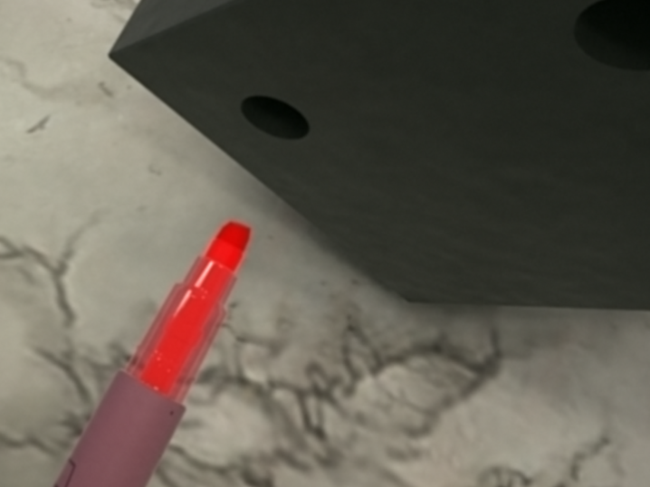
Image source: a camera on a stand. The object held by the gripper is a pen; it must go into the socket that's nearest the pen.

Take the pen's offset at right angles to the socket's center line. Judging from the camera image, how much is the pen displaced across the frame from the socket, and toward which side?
1.8 mm toward the right
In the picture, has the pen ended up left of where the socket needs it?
No
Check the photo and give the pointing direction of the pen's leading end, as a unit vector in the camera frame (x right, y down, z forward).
[0.47, -0.83, 0.31]
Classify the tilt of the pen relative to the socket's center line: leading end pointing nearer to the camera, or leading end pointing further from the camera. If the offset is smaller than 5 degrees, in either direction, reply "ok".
Nearer
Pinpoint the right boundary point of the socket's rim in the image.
(308, 132)
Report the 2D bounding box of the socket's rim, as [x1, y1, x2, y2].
[240, 95, 309, 139]
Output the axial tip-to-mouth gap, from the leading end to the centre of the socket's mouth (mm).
18.1 mm
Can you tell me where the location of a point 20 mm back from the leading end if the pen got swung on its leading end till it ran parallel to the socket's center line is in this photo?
(187, 349)
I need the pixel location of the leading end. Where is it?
(243, 220)
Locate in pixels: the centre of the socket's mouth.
(274, 118)
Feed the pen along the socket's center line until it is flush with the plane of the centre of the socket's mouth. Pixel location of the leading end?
(285, 121)
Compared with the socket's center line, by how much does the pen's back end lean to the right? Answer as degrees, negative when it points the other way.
-5
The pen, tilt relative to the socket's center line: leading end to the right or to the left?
Right
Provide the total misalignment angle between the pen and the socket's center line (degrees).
11 degrees
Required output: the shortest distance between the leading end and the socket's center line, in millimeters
1.8 mm
